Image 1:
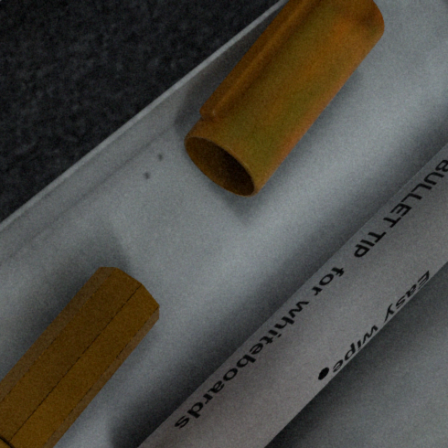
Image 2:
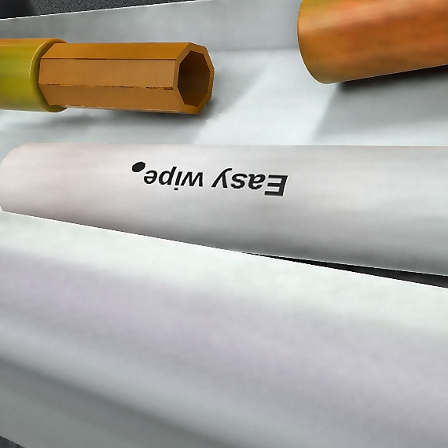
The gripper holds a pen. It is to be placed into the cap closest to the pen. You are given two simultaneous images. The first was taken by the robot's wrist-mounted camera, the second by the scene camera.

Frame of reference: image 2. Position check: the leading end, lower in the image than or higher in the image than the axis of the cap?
Lower
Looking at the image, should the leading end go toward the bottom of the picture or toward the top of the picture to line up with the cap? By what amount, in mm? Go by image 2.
Up, 3.4 mm
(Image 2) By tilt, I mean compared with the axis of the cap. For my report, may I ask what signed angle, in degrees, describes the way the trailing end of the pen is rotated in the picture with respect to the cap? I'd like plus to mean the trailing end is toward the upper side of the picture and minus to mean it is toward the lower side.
+9°
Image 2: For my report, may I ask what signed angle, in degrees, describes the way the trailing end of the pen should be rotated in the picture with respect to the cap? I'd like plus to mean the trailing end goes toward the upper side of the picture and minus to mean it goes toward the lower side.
-9°
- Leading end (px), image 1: x=129, y=293
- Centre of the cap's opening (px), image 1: x=219, y=166
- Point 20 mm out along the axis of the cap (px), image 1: x=148, y=251
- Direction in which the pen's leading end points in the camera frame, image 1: [0.63, -0.72, 0.29]
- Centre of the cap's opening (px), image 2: x=321, y=36
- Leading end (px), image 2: x=194, y=79
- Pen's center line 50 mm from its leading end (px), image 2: x=13, y=74
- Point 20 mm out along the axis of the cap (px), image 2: x=227, y=54
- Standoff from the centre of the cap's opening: 27.1 mm
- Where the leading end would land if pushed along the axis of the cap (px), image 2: x=318, y=57
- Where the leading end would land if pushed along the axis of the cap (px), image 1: x=224, y=179
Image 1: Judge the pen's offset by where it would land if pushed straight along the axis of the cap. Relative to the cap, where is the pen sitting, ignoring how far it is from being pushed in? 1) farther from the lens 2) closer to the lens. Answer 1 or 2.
1
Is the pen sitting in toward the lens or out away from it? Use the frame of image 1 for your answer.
out
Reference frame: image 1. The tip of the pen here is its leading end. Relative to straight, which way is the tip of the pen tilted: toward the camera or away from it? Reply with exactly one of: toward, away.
away
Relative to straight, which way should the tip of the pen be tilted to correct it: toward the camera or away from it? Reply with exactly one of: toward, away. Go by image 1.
toward
